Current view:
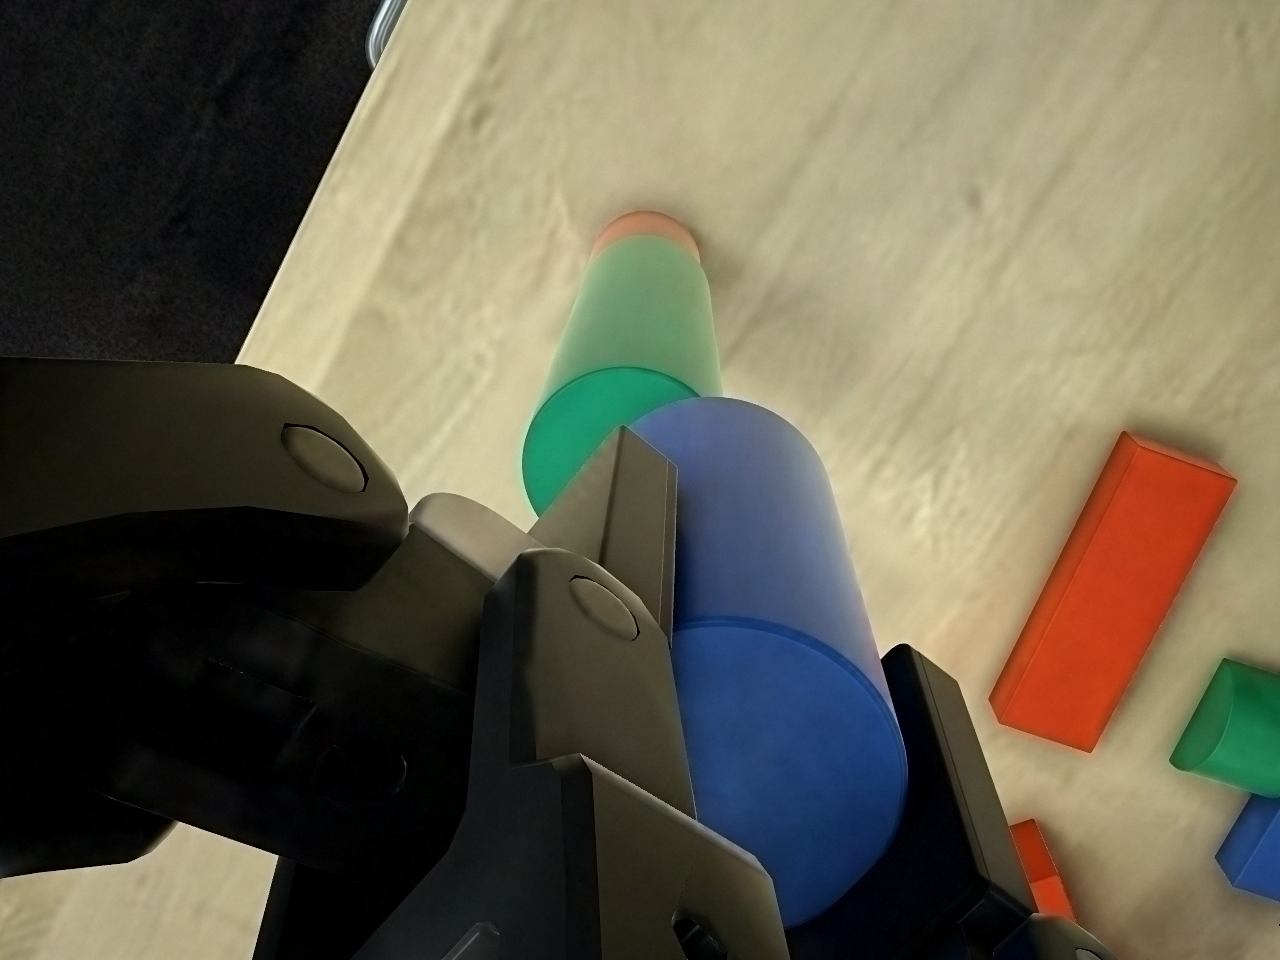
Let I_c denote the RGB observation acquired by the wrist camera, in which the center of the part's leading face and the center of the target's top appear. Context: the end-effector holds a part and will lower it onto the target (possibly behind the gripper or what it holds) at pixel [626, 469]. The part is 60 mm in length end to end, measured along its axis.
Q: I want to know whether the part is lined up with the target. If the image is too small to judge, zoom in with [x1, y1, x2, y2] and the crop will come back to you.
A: [300, 180, 1080, 960]
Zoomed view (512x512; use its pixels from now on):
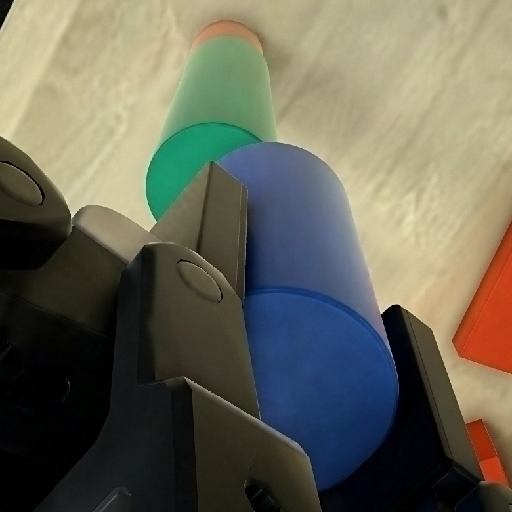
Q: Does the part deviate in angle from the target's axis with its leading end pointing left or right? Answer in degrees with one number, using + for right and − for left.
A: 0.6
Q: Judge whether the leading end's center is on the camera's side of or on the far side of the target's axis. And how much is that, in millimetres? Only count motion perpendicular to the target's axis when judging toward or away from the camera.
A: camera's side, 3.9 mm
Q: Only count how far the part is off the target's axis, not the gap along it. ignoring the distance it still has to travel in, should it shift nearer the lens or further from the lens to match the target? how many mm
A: further from the lens, 3.9 mm
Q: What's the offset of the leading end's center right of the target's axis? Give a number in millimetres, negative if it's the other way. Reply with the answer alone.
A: 11.1
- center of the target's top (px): (214, 190)
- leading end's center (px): (269, 218)
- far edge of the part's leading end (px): (266, 290)
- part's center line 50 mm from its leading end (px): (274, 358)
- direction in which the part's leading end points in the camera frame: [0.04, -0.34, 0.94]
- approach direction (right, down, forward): [0.03, -0.34, 0.94]
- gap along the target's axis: 25.6 mm
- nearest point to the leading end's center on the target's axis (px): (209, 236)
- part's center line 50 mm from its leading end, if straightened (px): (278, 358)
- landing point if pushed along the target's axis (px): (266, 174)
